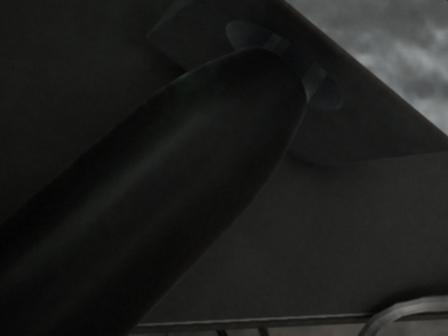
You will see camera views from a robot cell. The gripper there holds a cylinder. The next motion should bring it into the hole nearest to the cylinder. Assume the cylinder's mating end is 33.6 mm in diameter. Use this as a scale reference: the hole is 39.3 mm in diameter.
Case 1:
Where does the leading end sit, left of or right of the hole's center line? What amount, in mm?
right, 0.1 mm
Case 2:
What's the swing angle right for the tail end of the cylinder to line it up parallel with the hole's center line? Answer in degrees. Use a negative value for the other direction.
+10
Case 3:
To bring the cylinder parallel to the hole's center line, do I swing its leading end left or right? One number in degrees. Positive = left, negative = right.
+10
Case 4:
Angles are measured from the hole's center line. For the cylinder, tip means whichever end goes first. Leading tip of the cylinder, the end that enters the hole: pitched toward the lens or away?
Away
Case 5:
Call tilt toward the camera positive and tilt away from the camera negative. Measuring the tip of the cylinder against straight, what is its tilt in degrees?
-18°
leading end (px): (273, 81)
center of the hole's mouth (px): (283, 66)
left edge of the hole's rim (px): (226, 25)
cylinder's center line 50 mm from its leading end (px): (153, 193)
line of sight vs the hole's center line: 72°
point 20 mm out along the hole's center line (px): (243, 123)
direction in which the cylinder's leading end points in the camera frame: [0.59, -0.58, 0.57]
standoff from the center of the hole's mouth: 5.1 mm
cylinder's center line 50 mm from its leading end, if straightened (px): (169, 228)
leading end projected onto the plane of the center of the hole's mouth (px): (283, 67)
